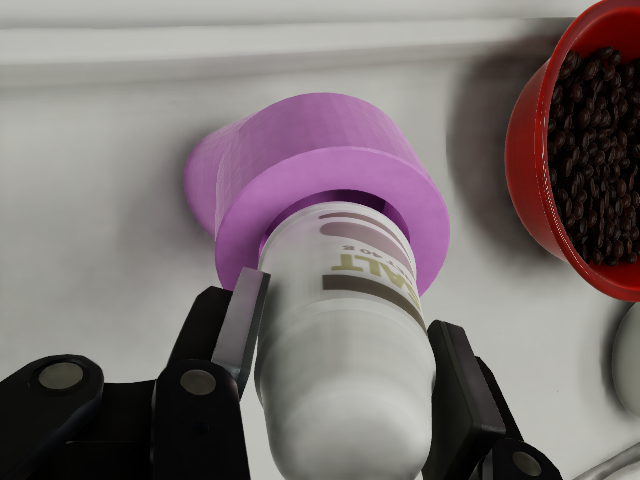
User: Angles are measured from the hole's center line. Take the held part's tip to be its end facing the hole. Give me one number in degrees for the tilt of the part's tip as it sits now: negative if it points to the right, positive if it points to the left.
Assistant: -4°

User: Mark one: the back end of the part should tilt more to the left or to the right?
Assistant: right

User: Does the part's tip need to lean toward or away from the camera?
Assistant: It needs to lean toward the camera.

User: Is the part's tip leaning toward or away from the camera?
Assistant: It's leaning away from the camera.

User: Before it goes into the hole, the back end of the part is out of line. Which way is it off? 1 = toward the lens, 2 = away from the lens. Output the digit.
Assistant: 1

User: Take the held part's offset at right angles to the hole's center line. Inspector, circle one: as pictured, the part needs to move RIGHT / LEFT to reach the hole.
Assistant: Right
